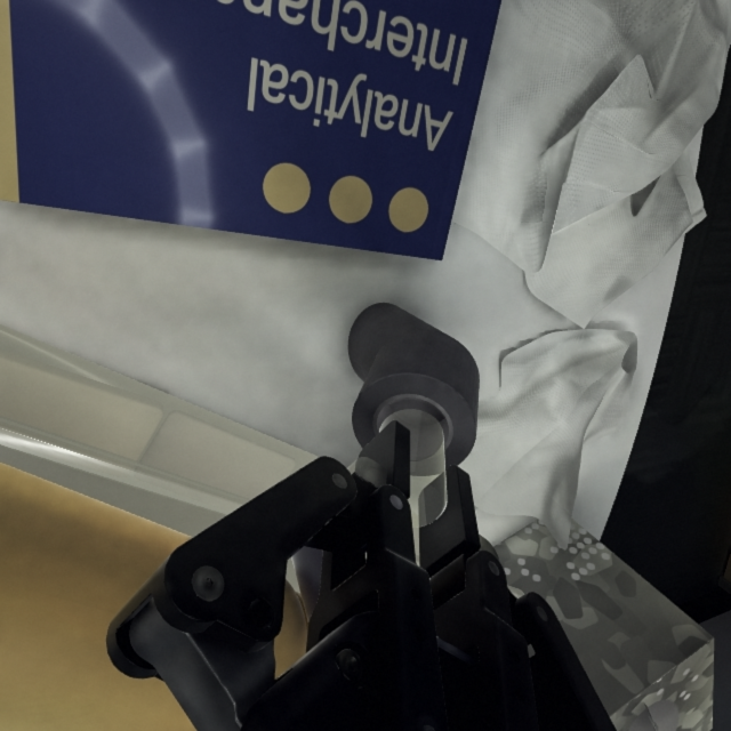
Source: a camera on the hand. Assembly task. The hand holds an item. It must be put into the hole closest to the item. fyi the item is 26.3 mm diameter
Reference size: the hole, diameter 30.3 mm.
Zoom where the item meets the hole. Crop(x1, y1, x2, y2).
crop(320, 360, 500, 540)
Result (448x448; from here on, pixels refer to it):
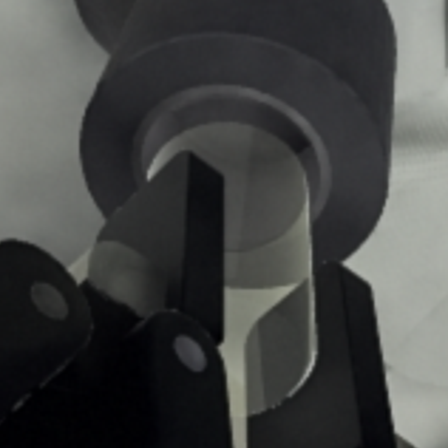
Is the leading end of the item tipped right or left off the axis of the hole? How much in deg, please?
Left, 7.7 degrees
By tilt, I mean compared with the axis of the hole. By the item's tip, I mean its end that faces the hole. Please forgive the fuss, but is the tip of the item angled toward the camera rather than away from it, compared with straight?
No
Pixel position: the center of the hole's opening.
(229, 170)
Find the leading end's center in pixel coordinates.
(226, 189)
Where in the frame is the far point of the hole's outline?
(212, 238)
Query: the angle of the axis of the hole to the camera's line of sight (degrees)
36.7 degrees
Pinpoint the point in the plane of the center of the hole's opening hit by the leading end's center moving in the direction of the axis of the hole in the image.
(230, 172)
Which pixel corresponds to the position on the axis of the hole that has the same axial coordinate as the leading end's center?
(225, 187)
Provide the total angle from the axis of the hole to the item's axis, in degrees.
8.0 degrees
